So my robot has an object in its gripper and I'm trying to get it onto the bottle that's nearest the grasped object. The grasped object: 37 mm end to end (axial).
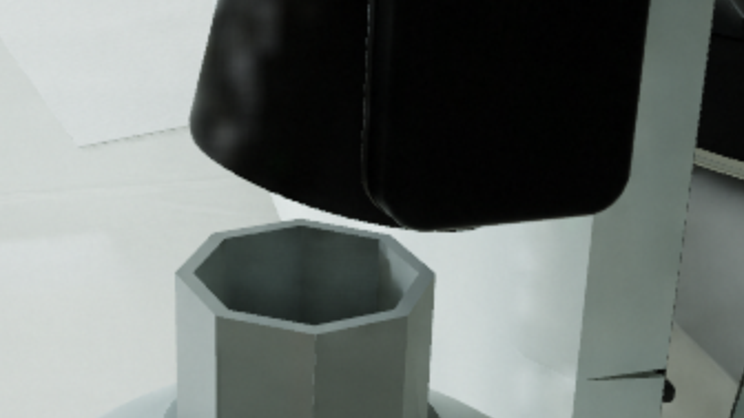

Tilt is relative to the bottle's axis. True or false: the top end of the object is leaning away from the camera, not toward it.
True
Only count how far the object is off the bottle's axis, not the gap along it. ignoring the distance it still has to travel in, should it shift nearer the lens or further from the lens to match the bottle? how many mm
nearer the lens, 1.9 mm
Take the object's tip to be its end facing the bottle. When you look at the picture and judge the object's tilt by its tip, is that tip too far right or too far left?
The tip is too far left.
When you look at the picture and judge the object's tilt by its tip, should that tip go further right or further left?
The tip should go further right.
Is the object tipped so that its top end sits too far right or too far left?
right
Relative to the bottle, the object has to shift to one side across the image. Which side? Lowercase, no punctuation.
left
